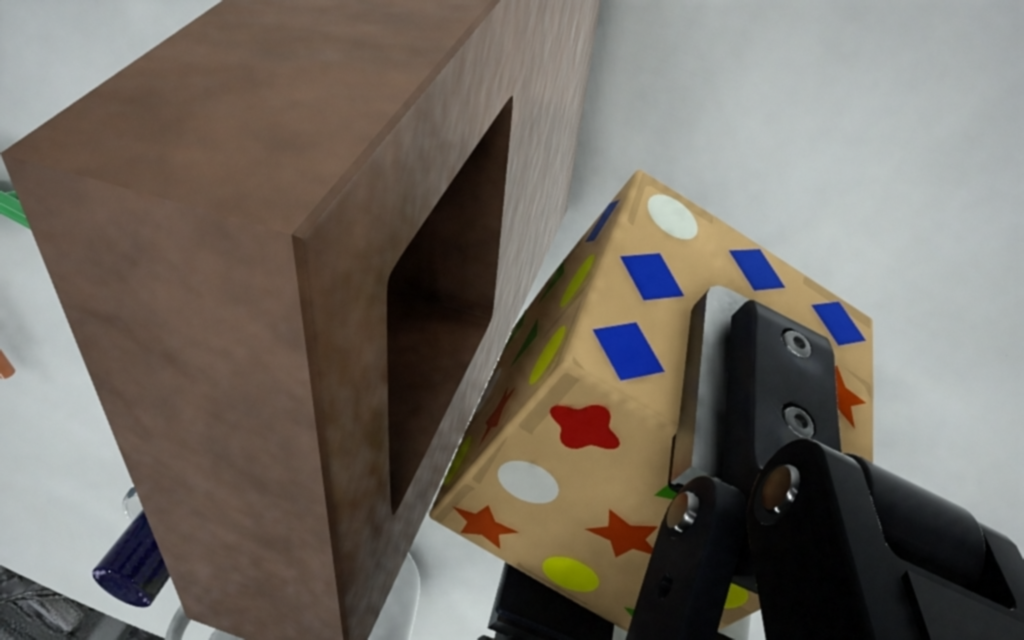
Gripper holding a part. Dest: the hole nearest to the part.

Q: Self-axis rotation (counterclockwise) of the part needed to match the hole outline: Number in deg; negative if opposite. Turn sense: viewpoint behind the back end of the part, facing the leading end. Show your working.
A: Across its leading end, its midline runs from x=479, y=449 to x=566, y=253
Matched to the hole, that would run from x=479, y=448 to x=565, y=254
So it's rolled about 1° counterclockwise
So: -1
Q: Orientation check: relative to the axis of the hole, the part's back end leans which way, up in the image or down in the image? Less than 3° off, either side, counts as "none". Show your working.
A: Leading end at x=527, y=339
30 mm back along its center line: x=664, y=422
If it were straight, that would be at x=690, y=386
The difference has a component of 43.7 px down in the image
At about 5.54 px/mm, that's 43.7 / 5.54 = 7.9 mm
Its back end leans asin(7.9 / 30) = 15° that way, so its leading end points up in the image
So: down
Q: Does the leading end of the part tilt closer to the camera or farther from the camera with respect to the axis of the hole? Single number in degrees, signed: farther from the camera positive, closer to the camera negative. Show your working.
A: If it were straight, the part would be seen about 82° from end-on
It's seen about 98° from end-on
Its back end leans 98 - 82 = 16° farther from the camera, so its leading end points closer to the camera
So: -16
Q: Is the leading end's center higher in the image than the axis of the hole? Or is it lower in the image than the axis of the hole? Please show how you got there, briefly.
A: Leading end at x=527, y=339, hole at x=452, y=304
Gap along the axis ≈ 15.3 mm
Pushed straight in, it lands at x=448, y=317
Its miss has a component of 13.0 px down in the image
Scale that way ≈ 5.41 px/mm
Offset = 13.0 / 5.41 = 2.4 mm
So: lower
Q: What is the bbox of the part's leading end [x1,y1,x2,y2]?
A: [420, 162, 636, 514]
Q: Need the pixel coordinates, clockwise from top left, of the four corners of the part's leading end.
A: x=636, y=162, x=557, y=363, x=420, y=514, x=510, y=325
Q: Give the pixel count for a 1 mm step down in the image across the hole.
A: 5.4
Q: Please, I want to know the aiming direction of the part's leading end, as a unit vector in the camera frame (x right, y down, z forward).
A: [-0.85, -0.52, -0.11]
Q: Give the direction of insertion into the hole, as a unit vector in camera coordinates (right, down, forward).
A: [-0.95, -0.27, 0.16]
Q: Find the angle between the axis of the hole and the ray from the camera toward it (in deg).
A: 76
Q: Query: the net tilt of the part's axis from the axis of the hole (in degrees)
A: 22
